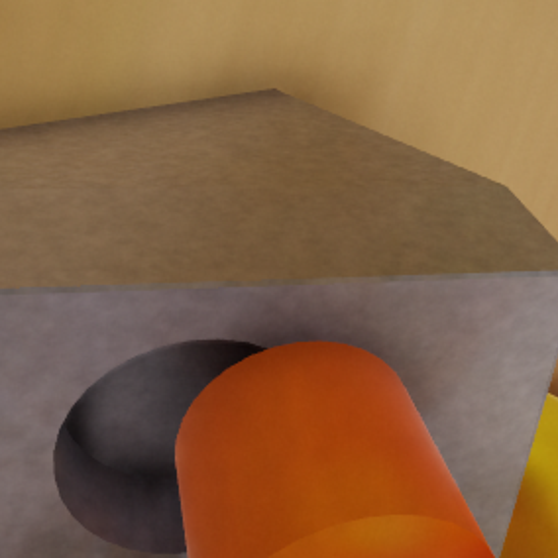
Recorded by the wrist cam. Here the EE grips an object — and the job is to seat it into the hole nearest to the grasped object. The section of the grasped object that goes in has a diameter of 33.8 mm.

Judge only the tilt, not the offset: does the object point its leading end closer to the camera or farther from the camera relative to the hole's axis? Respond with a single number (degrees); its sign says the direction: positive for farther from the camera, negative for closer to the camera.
0

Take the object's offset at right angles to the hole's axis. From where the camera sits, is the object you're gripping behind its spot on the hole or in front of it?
Behind

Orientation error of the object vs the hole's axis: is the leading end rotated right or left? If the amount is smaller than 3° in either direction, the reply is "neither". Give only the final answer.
neither
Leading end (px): (296, 438)
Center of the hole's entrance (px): (196, 453)
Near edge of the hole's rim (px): (167, 344)
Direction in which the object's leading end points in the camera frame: [-0.23, -0.44, 0.87]
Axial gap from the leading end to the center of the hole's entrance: 0 mm
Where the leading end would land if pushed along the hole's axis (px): (295, 436)
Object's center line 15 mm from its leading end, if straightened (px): (322, 525)
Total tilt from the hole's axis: 0°
